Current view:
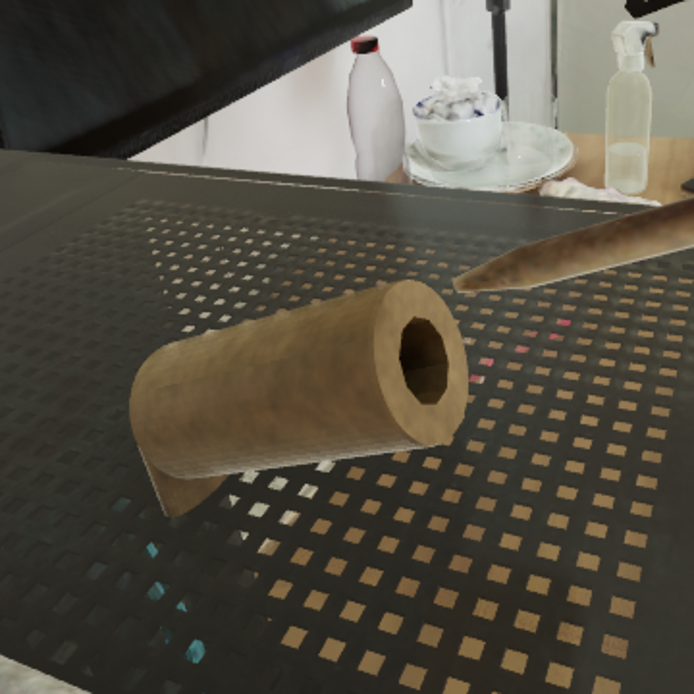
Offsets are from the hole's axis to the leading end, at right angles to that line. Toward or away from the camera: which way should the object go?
Away from the camera
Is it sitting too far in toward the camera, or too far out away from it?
Too far in toward the camera
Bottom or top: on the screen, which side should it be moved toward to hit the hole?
bottom
